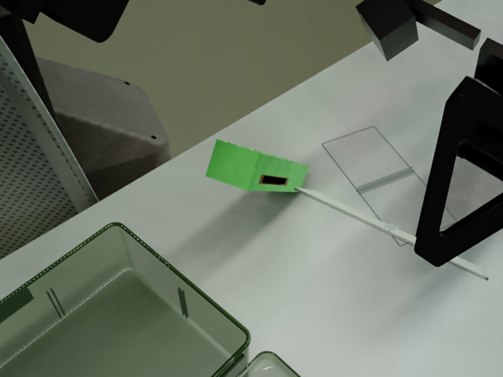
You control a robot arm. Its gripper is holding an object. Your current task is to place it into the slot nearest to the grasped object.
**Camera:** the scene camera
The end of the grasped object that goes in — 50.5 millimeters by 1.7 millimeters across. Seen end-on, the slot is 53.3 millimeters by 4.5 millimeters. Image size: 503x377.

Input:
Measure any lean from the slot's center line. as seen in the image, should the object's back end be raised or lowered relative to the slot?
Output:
it should be raised.

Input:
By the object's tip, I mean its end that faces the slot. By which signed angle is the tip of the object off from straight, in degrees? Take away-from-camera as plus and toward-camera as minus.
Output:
+3°

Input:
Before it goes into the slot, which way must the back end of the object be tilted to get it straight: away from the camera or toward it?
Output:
The back end must be tilted 3° away from the camera.

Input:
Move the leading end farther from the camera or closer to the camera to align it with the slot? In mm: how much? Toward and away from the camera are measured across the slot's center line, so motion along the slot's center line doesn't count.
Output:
Unclear from this view: probably between 8 mm closer and 3 mm farther. I'd look again from closer, or from another side.
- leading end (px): [305, 190]
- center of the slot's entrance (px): [275, 180]
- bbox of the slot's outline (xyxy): [261, 175, 286, 185]
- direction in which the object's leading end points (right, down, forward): [-0.85, -0.41, 0.32]
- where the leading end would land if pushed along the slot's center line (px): [275, 180]
